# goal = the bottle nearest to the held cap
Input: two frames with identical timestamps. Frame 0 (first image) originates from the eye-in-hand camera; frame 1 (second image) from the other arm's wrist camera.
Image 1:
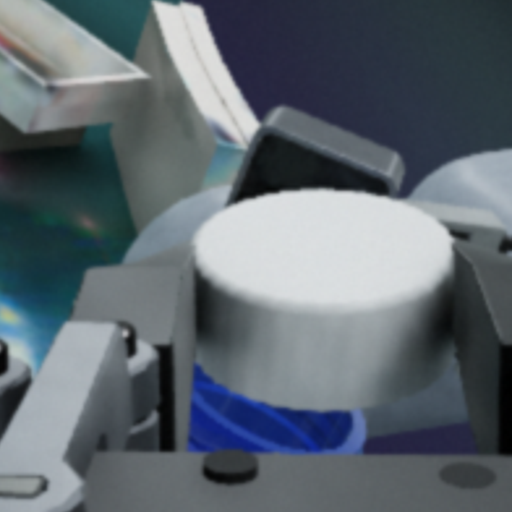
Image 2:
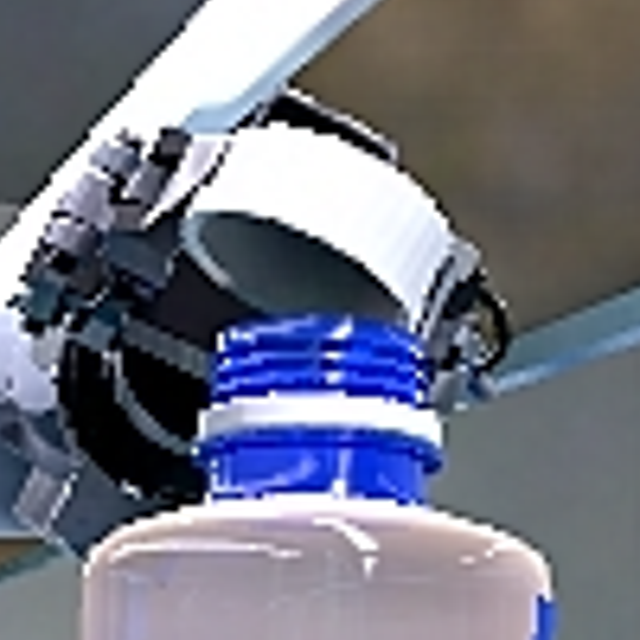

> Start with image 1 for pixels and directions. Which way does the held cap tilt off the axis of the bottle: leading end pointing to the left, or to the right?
right

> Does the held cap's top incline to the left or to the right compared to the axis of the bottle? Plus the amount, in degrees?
left, 23°

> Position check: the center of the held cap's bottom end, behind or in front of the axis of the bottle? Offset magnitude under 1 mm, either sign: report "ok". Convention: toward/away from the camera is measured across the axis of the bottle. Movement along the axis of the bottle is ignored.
behind

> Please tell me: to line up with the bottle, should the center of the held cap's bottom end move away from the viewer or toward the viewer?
toward

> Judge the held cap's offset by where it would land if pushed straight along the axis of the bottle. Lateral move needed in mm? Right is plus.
-4 mm
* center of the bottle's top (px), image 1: [267, 388]
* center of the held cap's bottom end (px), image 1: [322, 341]
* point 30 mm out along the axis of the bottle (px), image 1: [357, 207]
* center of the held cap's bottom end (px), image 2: [295, 281]
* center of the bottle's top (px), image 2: [320, 343]
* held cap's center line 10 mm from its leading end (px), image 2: [324, 225]
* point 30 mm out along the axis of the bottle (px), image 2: [325, 155]
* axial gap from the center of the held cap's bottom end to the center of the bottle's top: 8 mm
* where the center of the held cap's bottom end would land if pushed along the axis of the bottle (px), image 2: [293, 334]
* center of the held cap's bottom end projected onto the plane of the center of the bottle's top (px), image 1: [298, 388]

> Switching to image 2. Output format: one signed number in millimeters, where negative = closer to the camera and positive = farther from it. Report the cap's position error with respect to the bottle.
-4

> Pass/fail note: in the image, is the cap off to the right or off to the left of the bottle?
Off to the left

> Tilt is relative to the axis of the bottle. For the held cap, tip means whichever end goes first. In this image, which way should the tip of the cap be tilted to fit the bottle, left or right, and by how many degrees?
Right, 23 degrees
